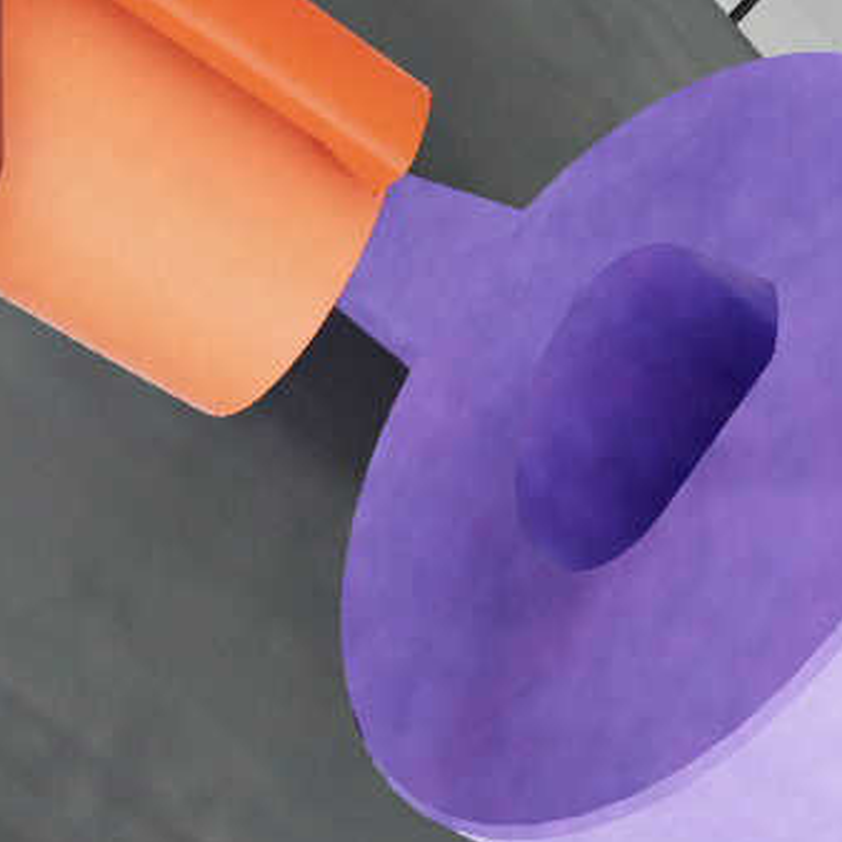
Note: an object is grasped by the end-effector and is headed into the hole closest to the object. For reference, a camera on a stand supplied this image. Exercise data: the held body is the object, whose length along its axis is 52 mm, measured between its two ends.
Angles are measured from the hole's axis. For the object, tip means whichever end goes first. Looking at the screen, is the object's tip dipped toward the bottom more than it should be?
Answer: No
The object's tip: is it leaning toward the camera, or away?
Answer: toward
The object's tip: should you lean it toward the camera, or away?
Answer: away
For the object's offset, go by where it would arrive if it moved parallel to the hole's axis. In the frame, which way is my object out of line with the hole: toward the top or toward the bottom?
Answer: bottom
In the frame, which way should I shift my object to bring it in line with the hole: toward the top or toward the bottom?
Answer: top
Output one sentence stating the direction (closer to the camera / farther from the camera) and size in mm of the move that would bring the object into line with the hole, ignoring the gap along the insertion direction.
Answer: Move it 4.7 mm farther from the camera.
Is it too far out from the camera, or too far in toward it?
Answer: Too far in toward the camera, 4.7 mm.
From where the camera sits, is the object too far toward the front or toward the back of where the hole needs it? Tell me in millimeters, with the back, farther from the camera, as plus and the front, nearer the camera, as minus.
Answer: -4.7 mm
